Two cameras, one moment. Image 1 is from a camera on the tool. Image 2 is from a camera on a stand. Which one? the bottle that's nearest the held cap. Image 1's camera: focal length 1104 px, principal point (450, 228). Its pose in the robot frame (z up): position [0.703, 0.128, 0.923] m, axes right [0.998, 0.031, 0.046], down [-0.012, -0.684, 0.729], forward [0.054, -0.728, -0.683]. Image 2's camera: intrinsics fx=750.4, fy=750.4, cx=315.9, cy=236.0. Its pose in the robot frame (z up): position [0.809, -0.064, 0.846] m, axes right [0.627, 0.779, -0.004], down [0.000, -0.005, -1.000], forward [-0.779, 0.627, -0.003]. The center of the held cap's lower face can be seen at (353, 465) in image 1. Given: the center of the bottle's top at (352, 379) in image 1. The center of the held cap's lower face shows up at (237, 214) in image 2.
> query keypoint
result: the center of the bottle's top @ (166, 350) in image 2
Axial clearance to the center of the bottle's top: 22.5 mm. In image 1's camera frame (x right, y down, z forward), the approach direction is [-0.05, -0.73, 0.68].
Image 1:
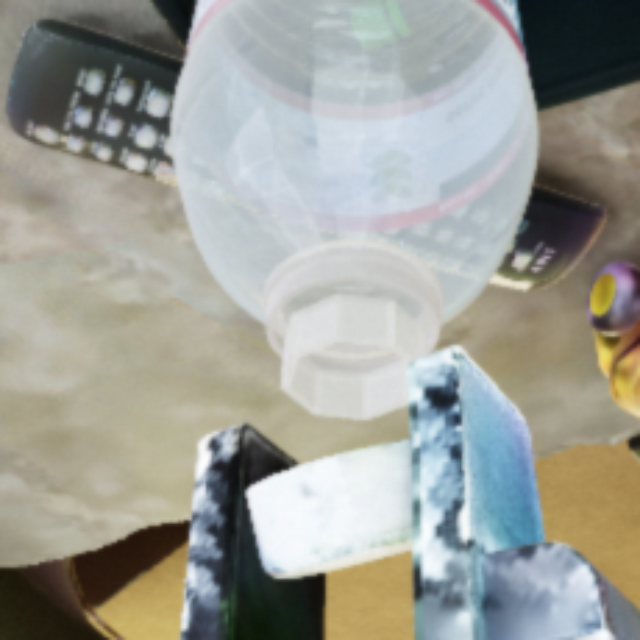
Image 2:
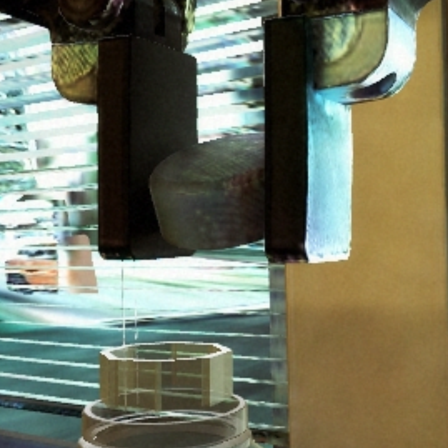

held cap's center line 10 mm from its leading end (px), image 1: (371, 546)
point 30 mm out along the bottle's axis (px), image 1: (349, 571)
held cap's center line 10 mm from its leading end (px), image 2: (224, 161)
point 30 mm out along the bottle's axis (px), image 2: (165, 168)
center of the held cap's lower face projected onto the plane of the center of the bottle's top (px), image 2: (238, 343)
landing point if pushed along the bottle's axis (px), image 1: (355, 323)
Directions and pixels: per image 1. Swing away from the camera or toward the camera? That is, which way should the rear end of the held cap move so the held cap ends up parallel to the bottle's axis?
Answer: toward
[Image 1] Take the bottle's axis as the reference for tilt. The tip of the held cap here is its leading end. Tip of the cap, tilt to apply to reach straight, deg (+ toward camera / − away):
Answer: -24°
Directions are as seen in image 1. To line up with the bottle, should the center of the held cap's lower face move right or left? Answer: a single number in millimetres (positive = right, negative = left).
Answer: -0.3
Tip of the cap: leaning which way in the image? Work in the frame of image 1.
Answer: Left
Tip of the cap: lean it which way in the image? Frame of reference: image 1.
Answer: Right
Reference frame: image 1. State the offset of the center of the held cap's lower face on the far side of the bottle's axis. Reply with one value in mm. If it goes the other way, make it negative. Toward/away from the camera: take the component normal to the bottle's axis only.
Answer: -13.4
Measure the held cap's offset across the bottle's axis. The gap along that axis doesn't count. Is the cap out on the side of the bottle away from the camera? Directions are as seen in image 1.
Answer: No
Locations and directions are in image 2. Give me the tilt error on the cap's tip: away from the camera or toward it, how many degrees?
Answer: Away from the camera, 24°
